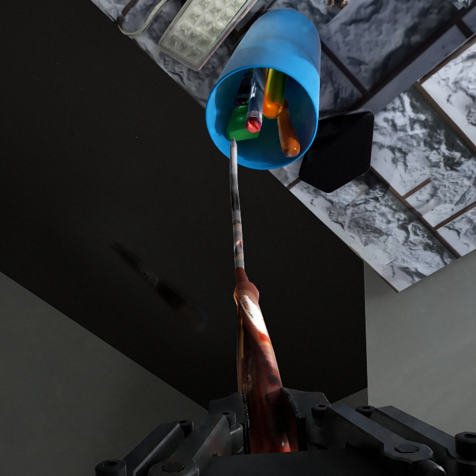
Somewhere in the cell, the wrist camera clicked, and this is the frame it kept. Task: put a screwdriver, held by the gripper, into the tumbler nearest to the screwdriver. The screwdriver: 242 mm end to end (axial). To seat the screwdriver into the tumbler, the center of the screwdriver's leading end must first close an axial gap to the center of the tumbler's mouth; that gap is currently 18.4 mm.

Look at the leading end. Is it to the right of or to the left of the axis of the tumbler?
Left

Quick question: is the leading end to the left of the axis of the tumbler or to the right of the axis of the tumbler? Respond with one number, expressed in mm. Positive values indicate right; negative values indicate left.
-14.8

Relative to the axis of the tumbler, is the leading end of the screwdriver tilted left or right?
Left

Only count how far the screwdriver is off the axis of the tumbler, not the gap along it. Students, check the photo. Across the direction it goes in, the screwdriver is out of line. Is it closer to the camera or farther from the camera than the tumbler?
Farther

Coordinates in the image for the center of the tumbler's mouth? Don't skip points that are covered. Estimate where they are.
(260, 120)

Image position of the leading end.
(233, 138)

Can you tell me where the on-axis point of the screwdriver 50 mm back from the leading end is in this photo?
(238, 177)

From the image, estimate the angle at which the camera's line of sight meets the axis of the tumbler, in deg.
26°

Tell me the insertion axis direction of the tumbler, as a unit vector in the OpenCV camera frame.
[0.16, -0.61, 0.78]

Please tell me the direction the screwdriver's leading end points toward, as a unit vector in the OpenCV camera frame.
[-0.08, -0.65, 0.75]

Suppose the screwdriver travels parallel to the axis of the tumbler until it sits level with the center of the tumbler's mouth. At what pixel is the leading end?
(237, 127)

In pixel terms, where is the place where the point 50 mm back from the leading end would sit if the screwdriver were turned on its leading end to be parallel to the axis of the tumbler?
(219, 173)

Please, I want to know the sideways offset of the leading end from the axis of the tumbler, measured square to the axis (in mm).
18.4 mm
